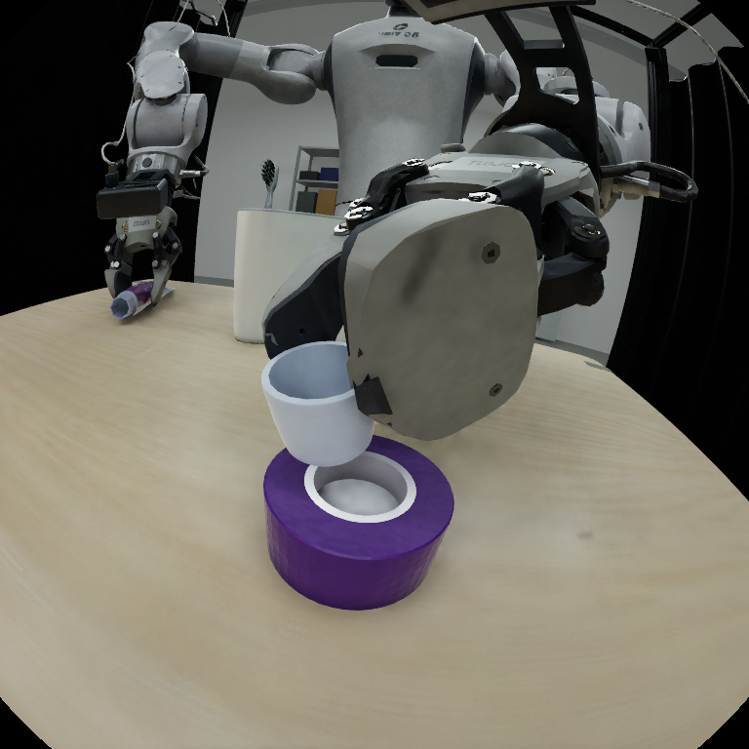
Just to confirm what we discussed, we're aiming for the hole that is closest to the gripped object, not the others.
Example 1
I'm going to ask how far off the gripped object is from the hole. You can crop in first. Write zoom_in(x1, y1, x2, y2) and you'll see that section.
zoom_in(150, 330, 450, 630)
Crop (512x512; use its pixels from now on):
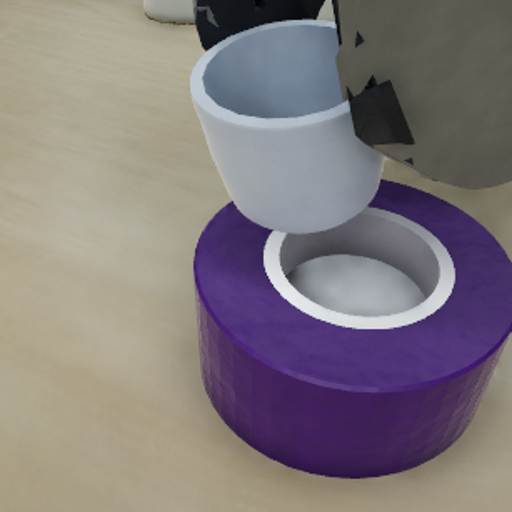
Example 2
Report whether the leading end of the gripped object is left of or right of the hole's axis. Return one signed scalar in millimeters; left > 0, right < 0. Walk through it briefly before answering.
Bottom at [305, 182], hole at [360, 259]
Gap along the axis ≈ 13.6 mm
Pushed straight in, it lands at [299, 245]
Its miss has a component of 62.4 px left
Scale that way ≈ 5.67 px/mm
Offset = 62.4 / 5.67 = 11.0 mm
=> 11.0
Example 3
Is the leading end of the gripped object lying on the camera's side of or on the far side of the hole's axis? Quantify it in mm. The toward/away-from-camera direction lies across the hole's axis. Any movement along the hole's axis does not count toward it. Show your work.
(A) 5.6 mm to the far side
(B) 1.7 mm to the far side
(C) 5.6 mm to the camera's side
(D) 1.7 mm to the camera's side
Bottom at [305, 182], hole at [360, 259]
Gap along the axis ≈ 13.6 mm
Pushed straight in, it lands at [299, 245]
Its miss has a component of 6.1 px away from the camera
Scale that way ≈ 3.53 px/mm
Offset = 6.1 / 3.53 = 1.7 mm
=> B
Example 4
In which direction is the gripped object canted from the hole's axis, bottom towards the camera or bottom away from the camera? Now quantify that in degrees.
11° away
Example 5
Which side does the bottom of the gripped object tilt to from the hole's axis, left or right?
Right
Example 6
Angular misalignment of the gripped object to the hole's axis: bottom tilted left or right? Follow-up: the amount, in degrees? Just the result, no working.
10° right
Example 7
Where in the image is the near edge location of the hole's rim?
[357, 316]
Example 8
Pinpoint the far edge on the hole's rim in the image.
[363, 213]
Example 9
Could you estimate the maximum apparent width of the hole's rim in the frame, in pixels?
162
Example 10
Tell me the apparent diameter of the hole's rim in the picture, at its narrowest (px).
102
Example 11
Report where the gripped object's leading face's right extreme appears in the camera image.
[380, 183]
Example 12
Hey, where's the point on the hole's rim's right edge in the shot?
[439, 268]
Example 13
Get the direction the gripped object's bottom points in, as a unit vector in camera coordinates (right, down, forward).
[0.02, 0.84, 0.54]
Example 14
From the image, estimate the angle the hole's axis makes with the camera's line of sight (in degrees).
50
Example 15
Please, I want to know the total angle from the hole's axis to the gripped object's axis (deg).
15
